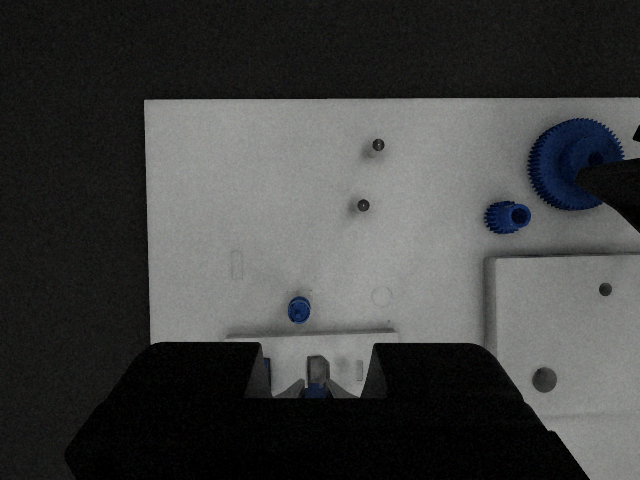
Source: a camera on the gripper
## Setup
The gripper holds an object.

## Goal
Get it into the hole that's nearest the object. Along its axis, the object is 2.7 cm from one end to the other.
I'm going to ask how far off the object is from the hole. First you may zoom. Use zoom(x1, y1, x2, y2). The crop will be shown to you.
zoom(260, 340, 360, 440)
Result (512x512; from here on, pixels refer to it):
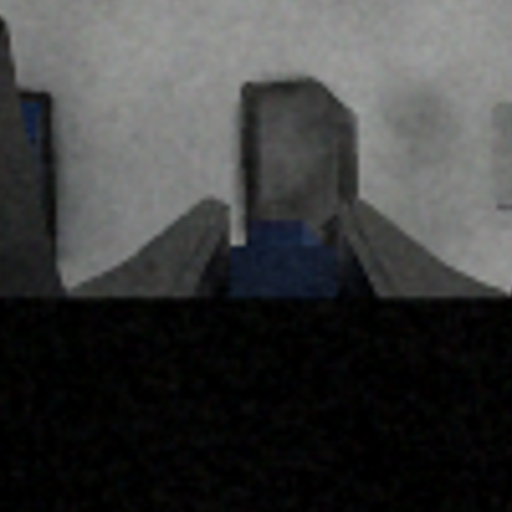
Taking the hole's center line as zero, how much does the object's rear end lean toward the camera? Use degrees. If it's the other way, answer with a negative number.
2
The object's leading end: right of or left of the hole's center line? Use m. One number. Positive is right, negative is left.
-0.0027
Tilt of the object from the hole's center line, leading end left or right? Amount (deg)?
1 deg right
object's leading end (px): (285, 298)
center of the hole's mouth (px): (300, 170)
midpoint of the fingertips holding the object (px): (276, 236)
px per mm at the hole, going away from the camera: 7.7
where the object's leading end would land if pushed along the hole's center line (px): (279, 170)
